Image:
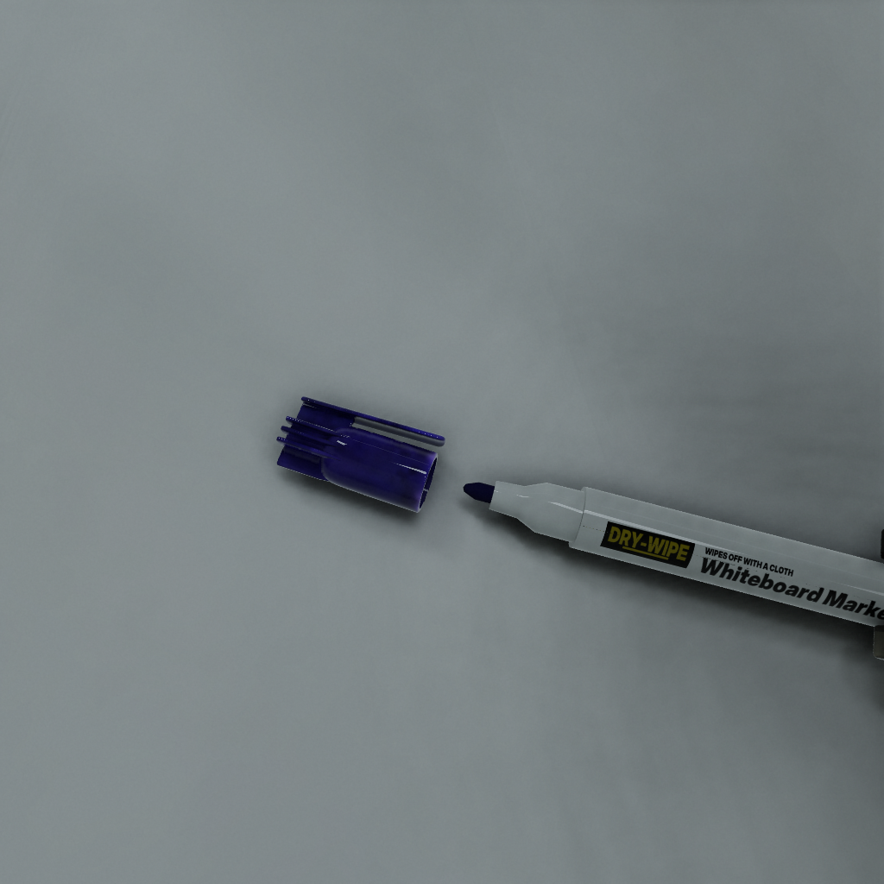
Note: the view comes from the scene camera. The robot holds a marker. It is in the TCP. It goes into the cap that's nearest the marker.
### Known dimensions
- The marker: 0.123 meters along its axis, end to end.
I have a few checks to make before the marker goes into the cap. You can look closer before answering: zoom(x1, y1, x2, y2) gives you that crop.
zoom(380, 410, 580, 610)
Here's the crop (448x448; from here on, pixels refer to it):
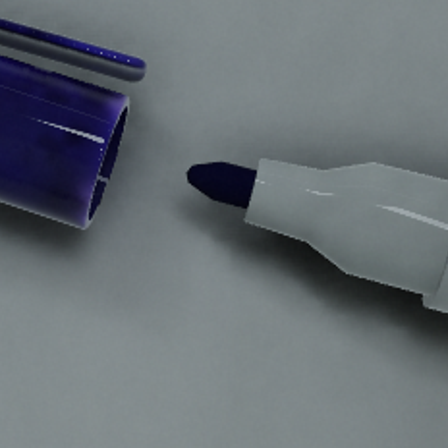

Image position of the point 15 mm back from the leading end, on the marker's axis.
[319, 207]

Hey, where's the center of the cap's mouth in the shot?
[107, 163]

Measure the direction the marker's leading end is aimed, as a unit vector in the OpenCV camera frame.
[-0.97, -0.24, 0.09]

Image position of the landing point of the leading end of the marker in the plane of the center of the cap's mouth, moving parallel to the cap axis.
[112, 148]

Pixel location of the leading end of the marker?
[186, 172]

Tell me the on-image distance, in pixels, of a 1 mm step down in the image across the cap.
9.1

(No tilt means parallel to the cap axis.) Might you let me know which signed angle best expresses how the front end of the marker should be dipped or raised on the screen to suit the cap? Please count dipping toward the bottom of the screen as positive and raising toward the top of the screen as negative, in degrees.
-4°

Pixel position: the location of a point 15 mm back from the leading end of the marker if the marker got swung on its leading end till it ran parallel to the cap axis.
[317, 215]
